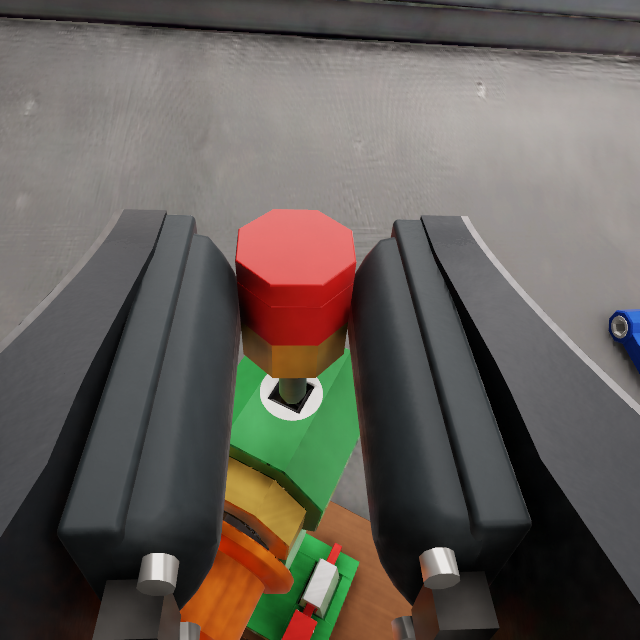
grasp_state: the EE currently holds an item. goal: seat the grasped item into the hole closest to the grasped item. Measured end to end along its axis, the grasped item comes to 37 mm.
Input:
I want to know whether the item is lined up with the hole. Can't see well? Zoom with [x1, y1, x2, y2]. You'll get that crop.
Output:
[160, 270, 420, 530]
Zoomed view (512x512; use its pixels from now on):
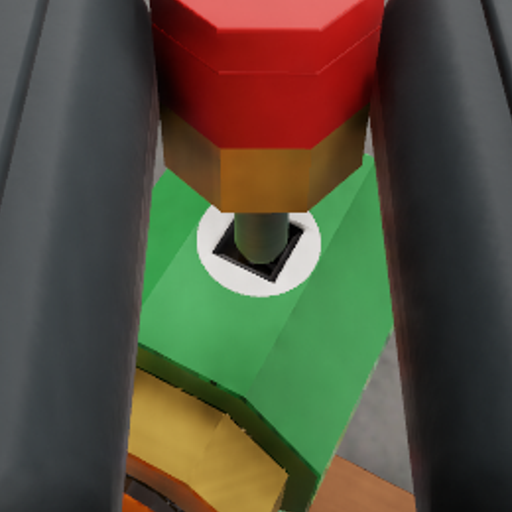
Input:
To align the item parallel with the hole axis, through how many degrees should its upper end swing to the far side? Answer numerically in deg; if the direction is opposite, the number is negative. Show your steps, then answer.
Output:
Lower end at (260, 249)
30 mm back along its center line: (266, 22)
If it were straight, that would be at (289, 44)
The difference has a component of 19.7 px to the far side
At about 10.19 px/mm, that's 19.7 / 10.19 = 1.9 mm
Its upper end leans asin(1.9 / 30) = 4° that way, so its lower end points to the near side
Final answer: -4
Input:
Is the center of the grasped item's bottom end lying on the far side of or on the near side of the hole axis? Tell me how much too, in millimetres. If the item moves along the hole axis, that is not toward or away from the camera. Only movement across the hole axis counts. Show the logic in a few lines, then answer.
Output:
Lower end at (260, 249), hole at (259, 239)
Gap along the axis ≈ 7.7 mm
Pushed straight in, it lands at (255, 286)
Its miss has a component of 47.0 px to the near side
Scale that way ≈ 8.6 px/mm
Offset = 47.0 / 8.6 = 5.5 mm
Final answer: Near side, 5.5 mm
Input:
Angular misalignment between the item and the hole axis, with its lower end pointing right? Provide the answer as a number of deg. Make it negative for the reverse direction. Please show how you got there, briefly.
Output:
Lower end at (260, 249)
30 mm back along its center line: (266, 22)
If it were straight, that would be at (289, 44)
The difference has a component of 26.9 px left
At about 13.66 px/mm, that's 26.9 / 13.66 = 2.0 mm
Its upper end leans asin(2.0 / 30) = 4° that way, so its lower end points right
Final answer: 4
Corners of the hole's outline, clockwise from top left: (246, 202), (301, 229), (272, 278), (215, 250)
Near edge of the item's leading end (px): (257, 269)
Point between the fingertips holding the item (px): (264, 9)
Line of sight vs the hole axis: 30°
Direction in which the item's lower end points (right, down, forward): [-0.05, 0.67, 0.74]
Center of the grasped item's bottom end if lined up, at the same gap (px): (264, 200)
